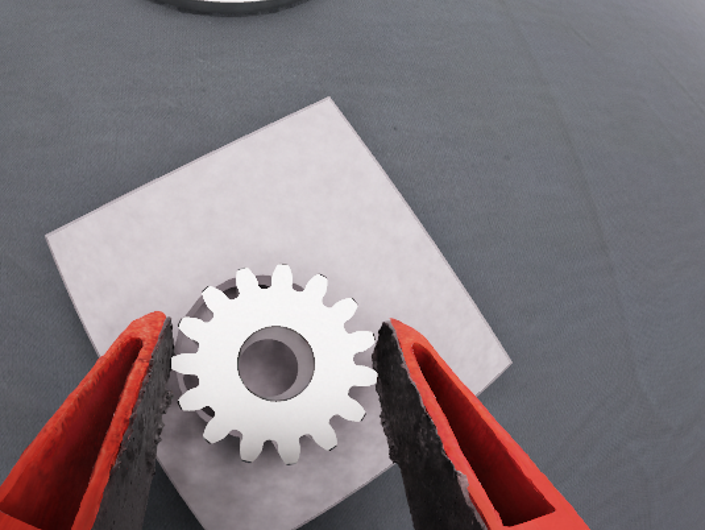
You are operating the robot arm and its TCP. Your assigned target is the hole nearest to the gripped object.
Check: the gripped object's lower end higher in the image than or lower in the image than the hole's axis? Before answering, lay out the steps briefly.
Leading end at [268, 367], hole at [259, 356]
Gap along the axis ≈ 5.6 mm
Pushed straight in, it lands at [266, 367]
Its miss has a component of 10.7 px toward the bottom of the picture
Scale that way ≈ 3.66 px/mm
Offset = 10.7 / 3.66 = 2.9 mm
Answer: lower
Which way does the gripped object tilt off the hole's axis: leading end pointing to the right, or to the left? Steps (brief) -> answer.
Leading end at [268, 367]
20 mm back along its center line: [274, 364]
If it were straight, that would be at [277, 368]
The difference has a component of 3.4 px to the left
At about 4.74 px/mm, that's 3.4 / 4.74 = 0.7 mm
Its back end leans asin(0.7 / 20) = 2° that way, so its leading end points to the right
Answer: right
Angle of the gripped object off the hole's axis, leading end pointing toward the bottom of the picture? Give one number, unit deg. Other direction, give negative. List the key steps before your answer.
Leading end at [268, 367]
20 mm back along its center line: [274, 364]
If it were straight, that would be at [277, 368]
The difference has a component of 4.1 px toward the top of the picture
At about 4.61 px/mm, that's 4.1 / 4.61 = 0.9 mm
Its back end leans asin(0.9 / 20) = 3° that way, so its leading end points toward the bottom of the picture
Answer: 3
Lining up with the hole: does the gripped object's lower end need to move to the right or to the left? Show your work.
Leading end at [268, 367], hole at [259, 356]
Gap along the axis ≈ 5.6 mm
Pushed straight in, it lands at [266, 367]
Its miss has a component of 7.3 px to the right
Scale that way ≈ 3.76 px/mm
Offset = 7.3 / 3.76 = 1.9 mm
Answer: left
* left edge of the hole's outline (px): [173, 353]
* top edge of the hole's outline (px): [260, 274]
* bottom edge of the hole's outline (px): [258, 439]
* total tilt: 3°
